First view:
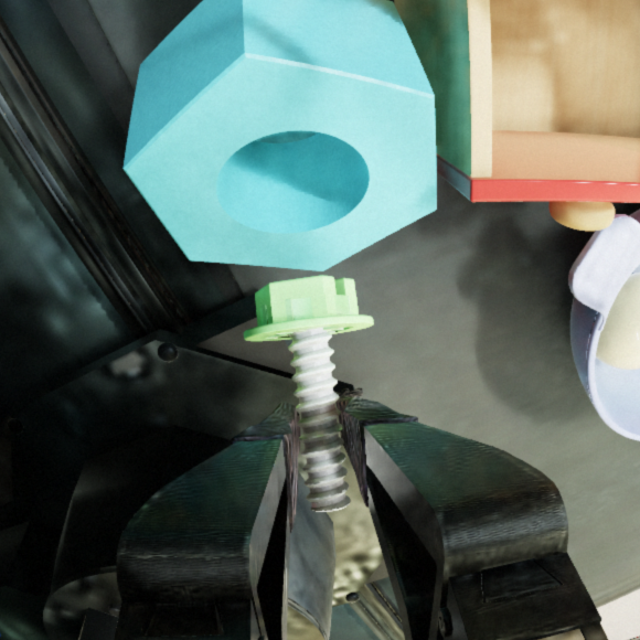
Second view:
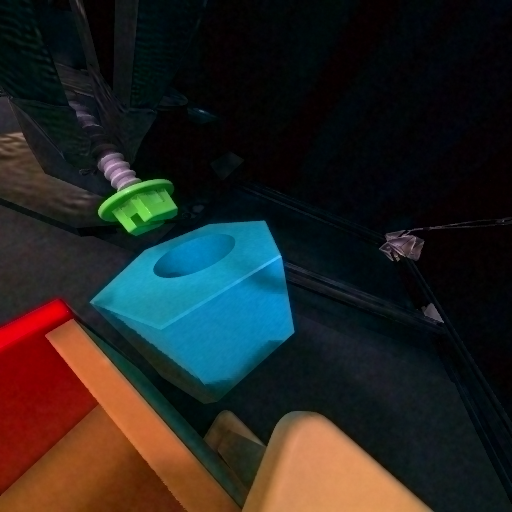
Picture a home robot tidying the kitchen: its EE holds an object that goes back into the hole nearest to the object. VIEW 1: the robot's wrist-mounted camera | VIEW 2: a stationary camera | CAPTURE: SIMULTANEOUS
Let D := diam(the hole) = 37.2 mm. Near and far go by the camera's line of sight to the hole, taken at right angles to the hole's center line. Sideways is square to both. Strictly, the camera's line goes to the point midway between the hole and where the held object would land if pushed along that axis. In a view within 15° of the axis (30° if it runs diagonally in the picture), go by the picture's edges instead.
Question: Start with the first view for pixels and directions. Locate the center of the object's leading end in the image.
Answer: [303, 285]

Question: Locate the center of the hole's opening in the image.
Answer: [293, 187]

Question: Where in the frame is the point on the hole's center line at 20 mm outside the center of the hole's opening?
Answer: [301, 253]

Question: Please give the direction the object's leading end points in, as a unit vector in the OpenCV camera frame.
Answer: [-0.12, -0.99, 0.00]

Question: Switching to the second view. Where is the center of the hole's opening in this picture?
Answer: [196, 251]

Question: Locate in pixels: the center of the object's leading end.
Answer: [156, 222]

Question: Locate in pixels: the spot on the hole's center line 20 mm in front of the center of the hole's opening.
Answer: [176, 209]

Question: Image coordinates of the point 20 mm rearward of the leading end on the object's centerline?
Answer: [128, 185]

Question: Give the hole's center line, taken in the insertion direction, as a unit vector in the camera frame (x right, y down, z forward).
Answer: [0.22, 0.84, 0.49]

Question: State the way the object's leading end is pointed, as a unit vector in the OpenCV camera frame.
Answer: [0.51, 0.83, 0.24]

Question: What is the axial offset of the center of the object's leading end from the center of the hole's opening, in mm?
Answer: 14 mm

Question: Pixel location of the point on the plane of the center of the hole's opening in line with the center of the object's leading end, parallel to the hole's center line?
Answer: [169, 247]

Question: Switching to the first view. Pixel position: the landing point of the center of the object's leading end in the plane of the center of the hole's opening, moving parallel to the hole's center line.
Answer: [298, 243]

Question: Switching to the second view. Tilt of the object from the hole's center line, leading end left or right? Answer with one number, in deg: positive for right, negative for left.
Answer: 9

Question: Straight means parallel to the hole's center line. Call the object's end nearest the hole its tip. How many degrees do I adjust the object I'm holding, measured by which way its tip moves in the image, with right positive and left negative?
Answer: -9°

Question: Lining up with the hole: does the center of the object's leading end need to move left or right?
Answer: right

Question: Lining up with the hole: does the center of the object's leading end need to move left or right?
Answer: right

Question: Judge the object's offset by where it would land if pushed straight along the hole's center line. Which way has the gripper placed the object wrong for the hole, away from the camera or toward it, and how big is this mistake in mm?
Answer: Away from the camera, 21 mm.

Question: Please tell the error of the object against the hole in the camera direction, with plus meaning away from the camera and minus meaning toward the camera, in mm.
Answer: +21 mm

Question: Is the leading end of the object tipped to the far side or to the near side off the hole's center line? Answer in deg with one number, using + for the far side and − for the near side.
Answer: -20

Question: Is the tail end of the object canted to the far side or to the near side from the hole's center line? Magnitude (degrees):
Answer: far side, 20°
